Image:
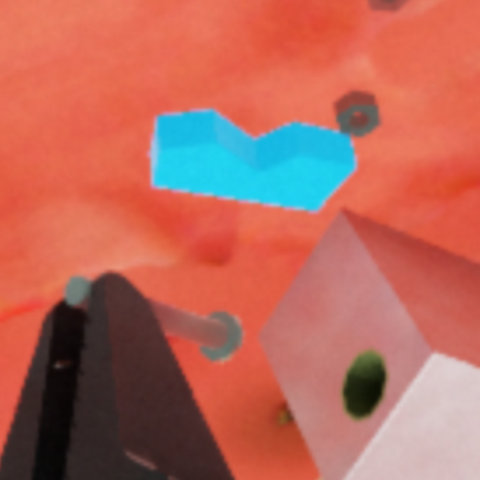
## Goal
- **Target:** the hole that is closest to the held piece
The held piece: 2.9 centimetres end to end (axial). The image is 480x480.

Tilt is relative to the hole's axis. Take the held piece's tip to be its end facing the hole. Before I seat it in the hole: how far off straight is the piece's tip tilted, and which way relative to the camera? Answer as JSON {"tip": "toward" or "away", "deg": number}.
{"tip": "away", "deg": 24}

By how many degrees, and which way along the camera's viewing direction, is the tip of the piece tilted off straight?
24° away from the camera

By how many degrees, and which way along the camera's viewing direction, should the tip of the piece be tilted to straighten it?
24° toward the camera

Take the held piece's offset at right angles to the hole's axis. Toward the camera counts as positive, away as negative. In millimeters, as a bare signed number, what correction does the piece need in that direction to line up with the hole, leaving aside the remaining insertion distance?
-3.0

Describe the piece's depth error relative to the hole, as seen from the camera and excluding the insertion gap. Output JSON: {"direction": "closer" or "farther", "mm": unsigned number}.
{"direction": "closer", "mm": 3.0}
